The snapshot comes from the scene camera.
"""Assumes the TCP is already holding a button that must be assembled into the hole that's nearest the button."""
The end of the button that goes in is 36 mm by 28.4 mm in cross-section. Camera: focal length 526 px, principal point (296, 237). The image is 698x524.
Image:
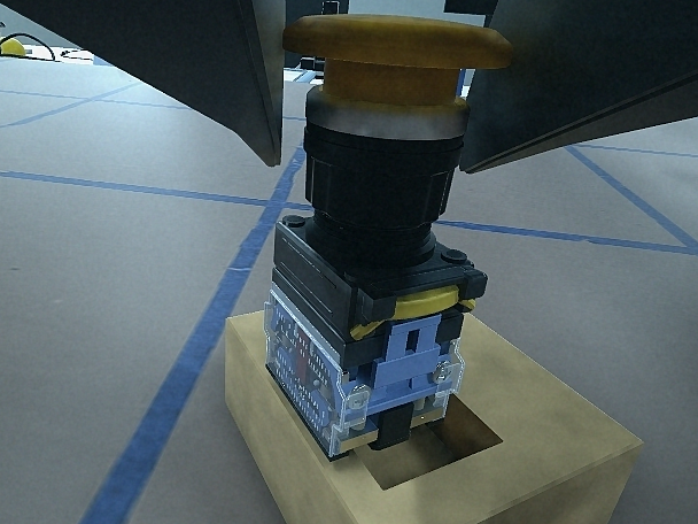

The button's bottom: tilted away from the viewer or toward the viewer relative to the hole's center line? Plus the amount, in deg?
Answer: Toward, 1 degree

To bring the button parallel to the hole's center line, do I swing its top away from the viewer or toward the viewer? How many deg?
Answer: Toward, 1 degree

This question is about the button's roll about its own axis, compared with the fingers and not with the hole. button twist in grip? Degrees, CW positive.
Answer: -25°

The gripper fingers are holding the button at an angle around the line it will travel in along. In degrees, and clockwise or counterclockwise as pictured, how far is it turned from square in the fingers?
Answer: 25 degrees, counterclockwise

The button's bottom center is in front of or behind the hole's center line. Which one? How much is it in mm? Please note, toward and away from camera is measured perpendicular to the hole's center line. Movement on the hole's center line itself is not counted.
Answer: In front, 2.8 mm

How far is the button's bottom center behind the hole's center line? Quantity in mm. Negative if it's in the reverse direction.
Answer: -2.8

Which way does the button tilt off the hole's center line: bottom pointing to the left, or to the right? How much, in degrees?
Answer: 0 degrees

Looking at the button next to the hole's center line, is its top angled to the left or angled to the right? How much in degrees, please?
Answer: 0 degrees

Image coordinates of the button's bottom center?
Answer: (349, 393)

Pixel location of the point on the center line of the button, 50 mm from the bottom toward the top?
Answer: (376, 184)

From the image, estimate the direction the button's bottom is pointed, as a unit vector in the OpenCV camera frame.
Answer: [-0.06, 0.91, 0.40]

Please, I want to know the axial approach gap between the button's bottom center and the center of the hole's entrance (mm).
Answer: 2.3 mm

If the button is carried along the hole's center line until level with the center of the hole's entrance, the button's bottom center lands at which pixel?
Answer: (348, 401)

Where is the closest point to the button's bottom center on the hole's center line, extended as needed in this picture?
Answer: (392, 394)
